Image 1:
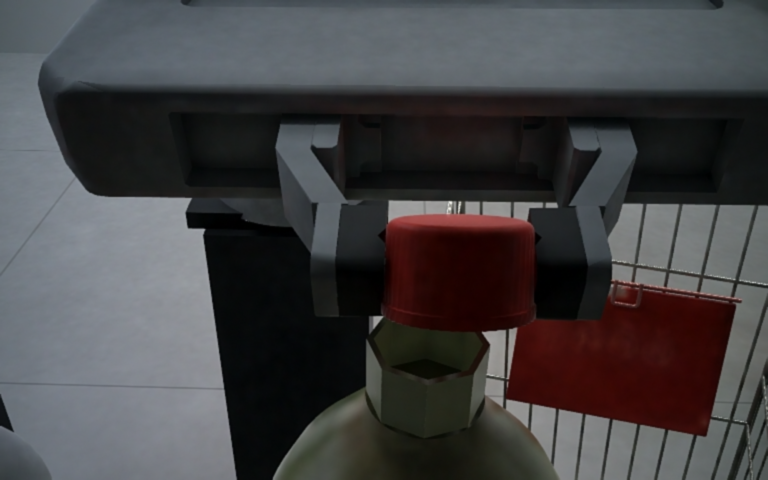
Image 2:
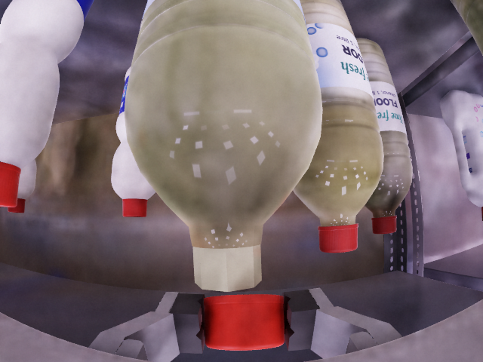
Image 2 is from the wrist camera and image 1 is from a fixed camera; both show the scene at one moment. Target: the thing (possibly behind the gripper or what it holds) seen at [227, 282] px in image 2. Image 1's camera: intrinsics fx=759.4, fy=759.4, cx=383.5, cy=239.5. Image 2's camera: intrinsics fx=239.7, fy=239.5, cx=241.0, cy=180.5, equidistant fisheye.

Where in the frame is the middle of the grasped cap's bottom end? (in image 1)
x=457, y=313
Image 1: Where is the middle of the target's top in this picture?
x=427, y=341
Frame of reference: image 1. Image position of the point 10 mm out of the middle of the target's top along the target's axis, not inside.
x=429, y=302
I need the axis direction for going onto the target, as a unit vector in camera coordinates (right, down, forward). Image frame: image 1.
[-0.01, 0.84, 0.54]
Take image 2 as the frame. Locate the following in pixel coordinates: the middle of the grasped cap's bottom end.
x=243, y=299
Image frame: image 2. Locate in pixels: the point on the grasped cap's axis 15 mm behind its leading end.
x=244, y=337
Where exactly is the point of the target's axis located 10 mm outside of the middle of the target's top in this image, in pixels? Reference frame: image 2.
x=228, y=306
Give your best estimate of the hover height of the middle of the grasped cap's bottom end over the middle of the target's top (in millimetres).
7.3 mm
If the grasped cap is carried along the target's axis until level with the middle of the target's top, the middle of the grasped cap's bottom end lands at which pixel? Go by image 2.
x=242, y=281
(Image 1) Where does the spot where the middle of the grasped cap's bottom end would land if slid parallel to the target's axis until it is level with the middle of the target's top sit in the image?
x=455, y=341
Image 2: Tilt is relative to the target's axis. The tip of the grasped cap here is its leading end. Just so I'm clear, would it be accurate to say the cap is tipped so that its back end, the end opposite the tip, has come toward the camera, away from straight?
Yes
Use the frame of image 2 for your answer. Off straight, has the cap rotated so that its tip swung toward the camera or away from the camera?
Away from the camera
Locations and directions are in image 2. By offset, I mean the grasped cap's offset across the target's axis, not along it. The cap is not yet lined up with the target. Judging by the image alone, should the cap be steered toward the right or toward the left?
Toward the left
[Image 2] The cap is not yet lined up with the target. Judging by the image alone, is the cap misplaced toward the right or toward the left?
Toward the right
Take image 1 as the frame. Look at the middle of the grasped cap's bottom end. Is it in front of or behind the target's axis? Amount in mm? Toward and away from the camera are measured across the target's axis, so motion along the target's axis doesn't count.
Behind, 0.7 mm
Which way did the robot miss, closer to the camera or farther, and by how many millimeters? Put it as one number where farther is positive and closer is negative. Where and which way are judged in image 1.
+0.7 mm
